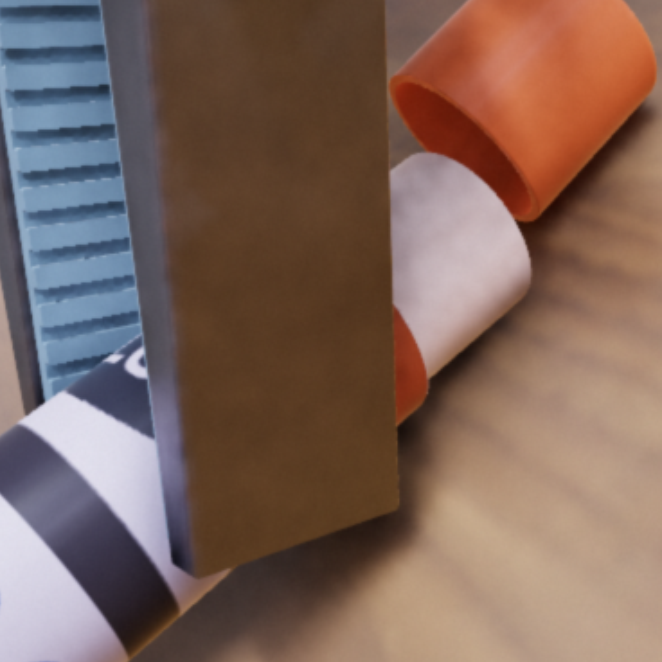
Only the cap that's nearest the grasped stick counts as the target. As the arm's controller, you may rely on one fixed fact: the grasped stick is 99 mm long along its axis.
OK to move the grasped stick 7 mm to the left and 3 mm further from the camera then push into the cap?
No. Tilt the grasped stick's tail end 8° to the right and 16° further from the camera, pivoting on its leading end. Then make that move, and guide it straight in.
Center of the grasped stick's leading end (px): (463, 230)
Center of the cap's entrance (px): (462, 150)
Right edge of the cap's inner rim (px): (527, 213)
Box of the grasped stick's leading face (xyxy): [398, 151, 531, 304]
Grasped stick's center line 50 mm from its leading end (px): (148, 481)
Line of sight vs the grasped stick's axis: 60°
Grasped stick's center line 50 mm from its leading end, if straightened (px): (184, 528)
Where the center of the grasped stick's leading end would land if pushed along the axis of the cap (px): (506, 184)
